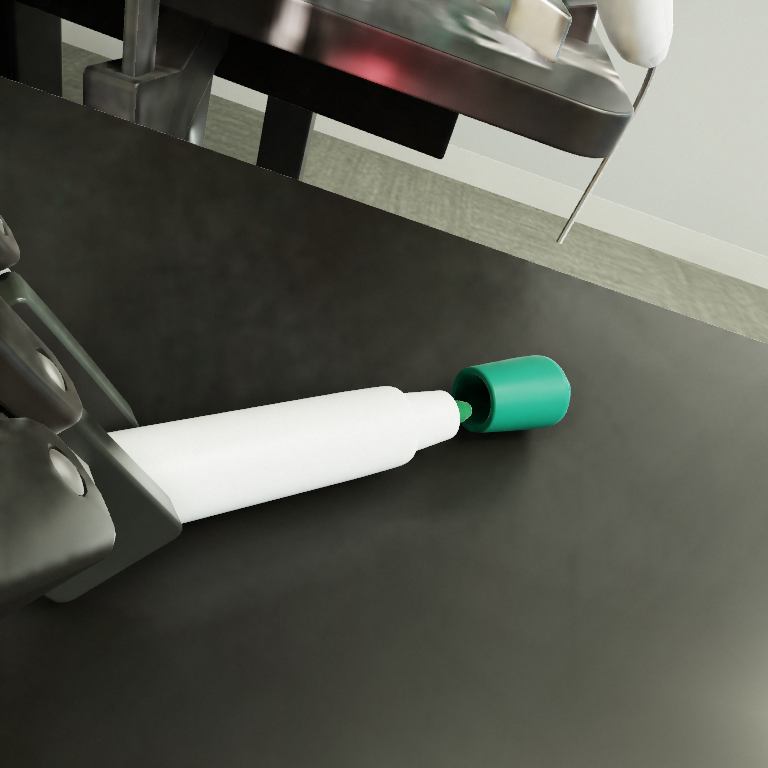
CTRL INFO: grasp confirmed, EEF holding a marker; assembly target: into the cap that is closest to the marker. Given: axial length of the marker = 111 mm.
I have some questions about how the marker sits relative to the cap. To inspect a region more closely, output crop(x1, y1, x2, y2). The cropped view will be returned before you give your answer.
crop(300, 320, 560, 580)
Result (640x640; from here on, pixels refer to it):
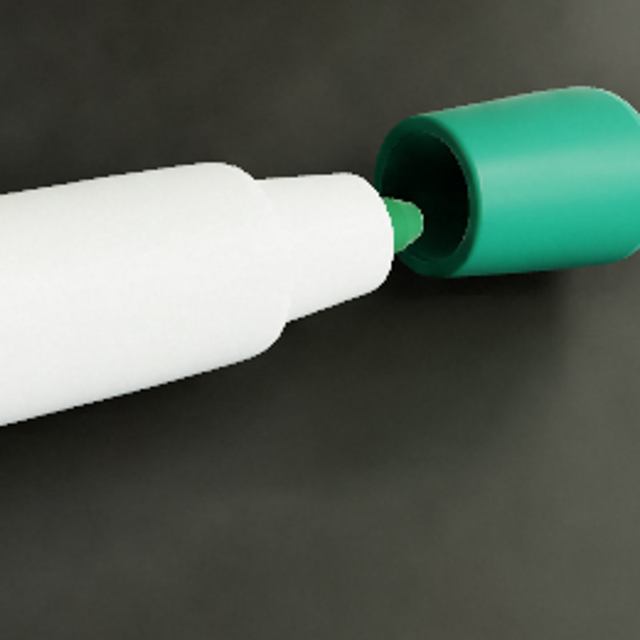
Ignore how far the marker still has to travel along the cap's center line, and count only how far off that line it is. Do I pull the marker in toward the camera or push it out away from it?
Push it out away from the camera, 2.5 mm.
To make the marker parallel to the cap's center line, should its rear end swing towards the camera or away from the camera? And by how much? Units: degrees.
Away, 4 degrees
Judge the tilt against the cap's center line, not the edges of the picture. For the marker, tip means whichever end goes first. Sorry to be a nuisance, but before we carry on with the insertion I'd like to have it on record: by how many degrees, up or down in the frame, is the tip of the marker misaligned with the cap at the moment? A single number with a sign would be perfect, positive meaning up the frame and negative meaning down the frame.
+3°
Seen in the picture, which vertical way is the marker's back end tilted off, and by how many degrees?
Down, 3°
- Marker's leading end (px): (413, 220)
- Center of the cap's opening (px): (423, 197)
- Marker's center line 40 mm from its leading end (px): (42, 300)
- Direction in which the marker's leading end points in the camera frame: [0.82, -0.14, 0.56]
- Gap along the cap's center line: 3.3 mm
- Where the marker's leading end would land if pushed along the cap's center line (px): (441, 216)
